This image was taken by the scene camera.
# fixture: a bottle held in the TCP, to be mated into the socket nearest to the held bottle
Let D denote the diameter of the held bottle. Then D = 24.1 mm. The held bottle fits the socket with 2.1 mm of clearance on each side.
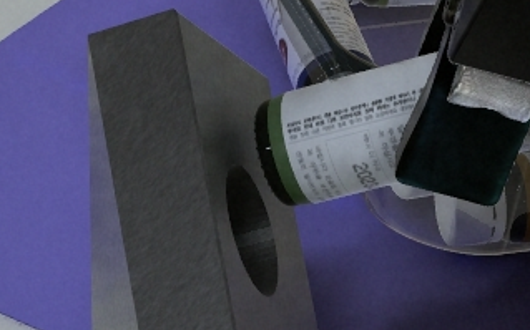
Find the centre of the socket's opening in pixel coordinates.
(252, 230)
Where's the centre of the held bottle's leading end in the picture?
(271, 155)
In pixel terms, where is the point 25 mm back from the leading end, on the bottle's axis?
(384, 126)
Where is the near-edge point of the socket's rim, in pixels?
(233, 236)
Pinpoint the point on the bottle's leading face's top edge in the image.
(257, 103)
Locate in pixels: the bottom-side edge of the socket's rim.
(270, 296)
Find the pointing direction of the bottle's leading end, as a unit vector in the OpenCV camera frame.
[-0.92, 0.24, 0.31]
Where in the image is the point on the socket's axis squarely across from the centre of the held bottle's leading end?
(276, 223)
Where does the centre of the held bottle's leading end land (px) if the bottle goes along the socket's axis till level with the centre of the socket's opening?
(248, 161)
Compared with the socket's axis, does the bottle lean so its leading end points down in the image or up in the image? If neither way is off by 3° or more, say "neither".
neither
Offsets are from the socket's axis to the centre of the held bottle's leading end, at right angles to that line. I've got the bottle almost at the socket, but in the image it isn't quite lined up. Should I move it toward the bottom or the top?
bottom
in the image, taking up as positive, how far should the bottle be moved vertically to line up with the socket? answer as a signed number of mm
-14.0 mm
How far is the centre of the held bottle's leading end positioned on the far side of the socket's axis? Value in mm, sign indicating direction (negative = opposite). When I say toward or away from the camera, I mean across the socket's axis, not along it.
10.2
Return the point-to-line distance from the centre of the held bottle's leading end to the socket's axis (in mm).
17.3 mm
